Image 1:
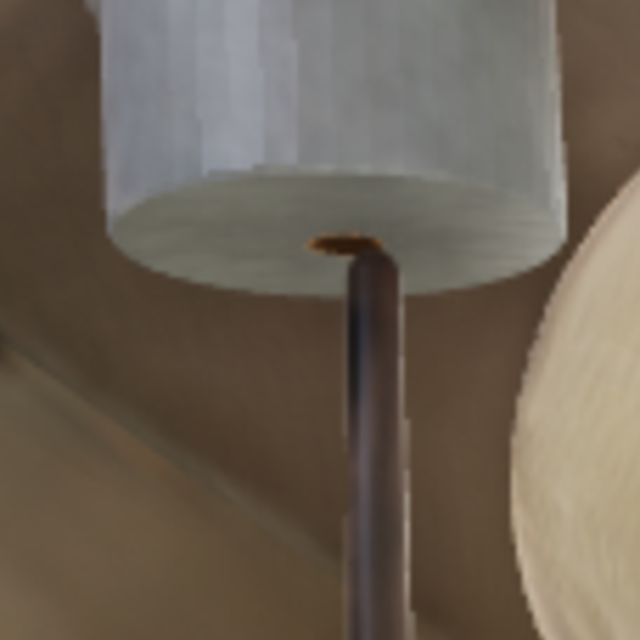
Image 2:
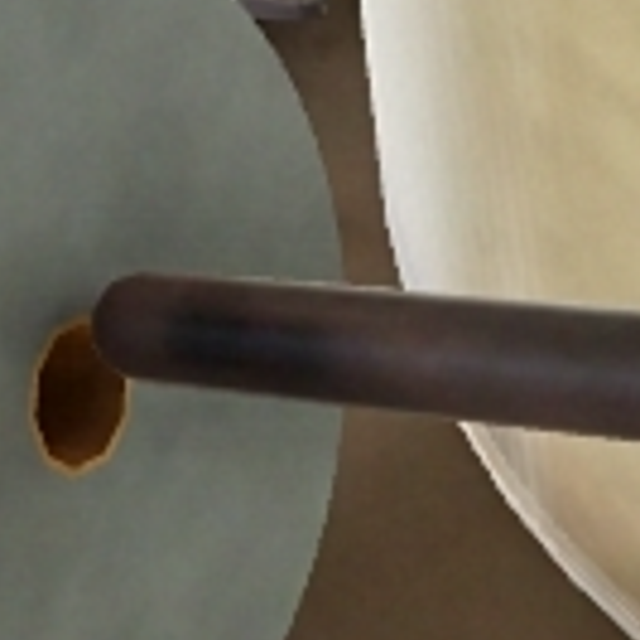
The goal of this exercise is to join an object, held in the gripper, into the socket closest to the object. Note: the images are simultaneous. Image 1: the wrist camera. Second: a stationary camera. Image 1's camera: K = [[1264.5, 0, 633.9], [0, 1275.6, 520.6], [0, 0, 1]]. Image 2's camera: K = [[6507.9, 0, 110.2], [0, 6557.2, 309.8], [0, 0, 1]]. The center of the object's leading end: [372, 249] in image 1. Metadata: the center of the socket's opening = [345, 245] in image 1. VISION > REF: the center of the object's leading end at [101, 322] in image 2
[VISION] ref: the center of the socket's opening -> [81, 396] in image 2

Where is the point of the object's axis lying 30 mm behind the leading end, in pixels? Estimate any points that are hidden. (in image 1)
[386, 578]

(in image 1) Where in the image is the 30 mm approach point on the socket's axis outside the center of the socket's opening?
[359, 569]

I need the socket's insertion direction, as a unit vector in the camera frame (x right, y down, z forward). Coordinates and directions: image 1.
[-0.05, -1.00, 0.06]

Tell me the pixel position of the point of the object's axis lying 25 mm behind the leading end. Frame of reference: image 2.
[569, 364]

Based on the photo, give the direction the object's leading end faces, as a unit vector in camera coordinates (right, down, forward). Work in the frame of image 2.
[-0.78, -0.07, 0.62]

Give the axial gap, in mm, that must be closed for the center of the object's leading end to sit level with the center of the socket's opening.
1.0 mm

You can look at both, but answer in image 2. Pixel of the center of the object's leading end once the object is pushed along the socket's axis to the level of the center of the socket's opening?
[83, 320]

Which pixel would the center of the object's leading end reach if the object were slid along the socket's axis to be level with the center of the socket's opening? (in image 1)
[372, 238]

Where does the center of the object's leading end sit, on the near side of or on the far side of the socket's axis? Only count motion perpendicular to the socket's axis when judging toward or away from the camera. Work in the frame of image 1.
near side

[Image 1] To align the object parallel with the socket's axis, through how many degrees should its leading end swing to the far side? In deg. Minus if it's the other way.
-1

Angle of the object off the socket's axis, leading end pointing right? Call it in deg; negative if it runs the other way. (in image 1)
0

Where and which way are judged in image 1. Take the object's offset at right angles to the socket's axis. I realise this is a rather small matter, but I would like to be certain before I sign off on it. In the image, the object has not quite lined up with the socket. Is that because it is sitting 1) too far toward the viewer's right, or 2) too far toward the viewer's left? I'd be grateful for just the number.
1

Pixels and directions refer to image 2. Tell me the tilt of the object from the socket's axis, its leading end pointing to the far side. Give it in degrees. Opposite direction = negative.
1
